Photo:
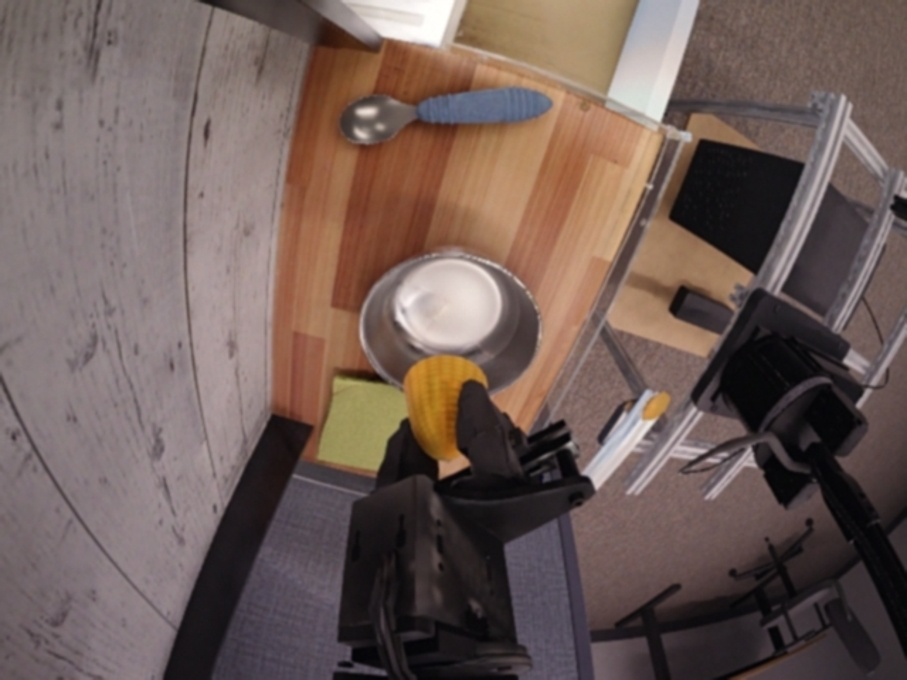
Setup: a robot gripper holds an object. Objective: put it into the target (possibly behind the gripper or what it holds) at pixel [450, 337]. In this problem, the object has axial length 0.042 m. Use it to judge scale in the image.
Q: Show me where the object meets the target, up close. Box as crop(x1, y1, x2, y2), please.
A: crop(270, 90, 700, 520)
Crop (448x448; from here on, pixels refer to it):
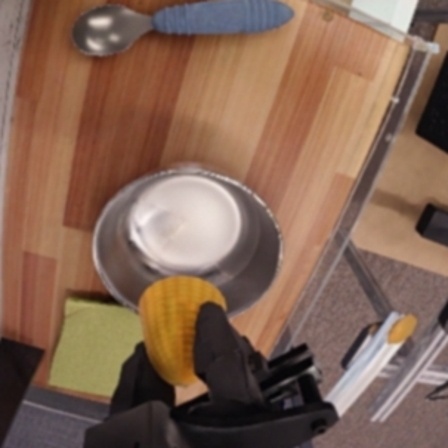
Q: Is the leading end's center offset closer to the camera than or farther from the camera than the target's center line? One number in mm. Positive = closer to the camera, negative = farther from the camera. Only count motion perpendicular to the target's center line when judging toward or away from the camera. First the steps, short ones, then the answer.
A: Leading end at x=182, y=311, target at x=187, y=257
Gap along the axis ≈ 69.4 mm
Pushed straight in, it lands at x=184, y=239
Its miss has a component of 17.7 px closer to the camera
Scale that way ≈ 1.42 px/mm
Offset = 17.7 / 1.42 = 12.5 mm
Final answer: 12.5
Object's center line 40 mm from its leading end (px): x=182, y=378
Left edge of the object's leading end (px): x=138, y=310
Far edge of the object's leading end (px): x=181, y=341
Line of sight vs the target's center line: 31°
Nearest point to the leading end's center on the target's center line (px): x=185, y=331
